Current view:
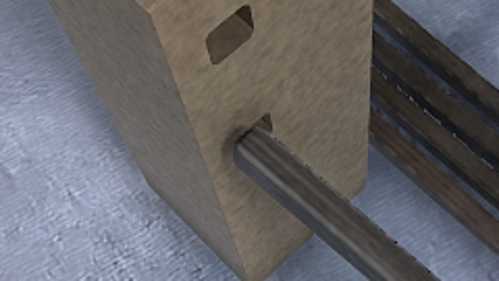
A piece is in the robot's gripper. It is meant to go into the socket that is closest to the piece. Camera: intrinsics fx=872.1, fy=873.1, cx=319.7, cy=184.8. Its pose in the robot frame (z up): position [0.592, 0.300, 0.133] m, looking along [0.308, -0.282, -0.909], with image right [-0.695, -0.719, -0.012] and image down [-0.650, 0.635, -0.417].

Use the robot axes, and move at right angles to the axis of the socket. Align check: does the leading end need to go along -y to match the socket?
yes
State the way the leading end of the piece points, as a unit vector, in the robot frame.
[0.96, 0.13, 0.26]
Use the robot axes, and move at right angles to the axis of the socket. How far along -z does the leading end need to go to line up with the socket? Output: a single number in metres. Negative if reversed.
0.0096
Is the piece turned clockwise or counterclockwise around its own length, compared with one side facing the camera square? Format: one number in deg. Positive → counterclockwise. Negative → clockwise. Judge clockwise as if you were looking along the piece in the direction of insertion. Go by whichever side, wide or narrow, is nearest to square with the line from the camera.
-25
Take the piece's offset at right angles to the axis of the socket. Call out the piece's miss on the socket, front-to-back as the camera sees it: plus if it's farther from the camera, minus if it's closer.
-10.5 mm
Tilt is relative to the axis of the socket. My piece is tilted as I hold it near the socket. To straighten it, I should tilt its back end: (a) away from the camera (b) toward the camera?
b
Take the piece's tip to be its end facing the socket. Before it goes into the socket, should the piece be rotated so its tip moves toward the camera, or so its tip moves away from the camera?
It should be rotated so its tip moves away from the camera.
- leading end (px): [240, 138]
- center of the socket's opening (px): [254, 136]
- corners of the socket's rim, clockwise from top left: [233, 140], [269, 109], [273, 131], [239, 161]
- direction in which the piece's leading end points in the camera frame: [-0.76, -0.65, 0.02]
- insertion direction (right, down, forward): [-0.69, -0.65, 0.31]
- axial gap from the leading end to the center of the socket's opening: 0.0031 m
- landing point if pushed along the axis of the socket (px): [227, 126]
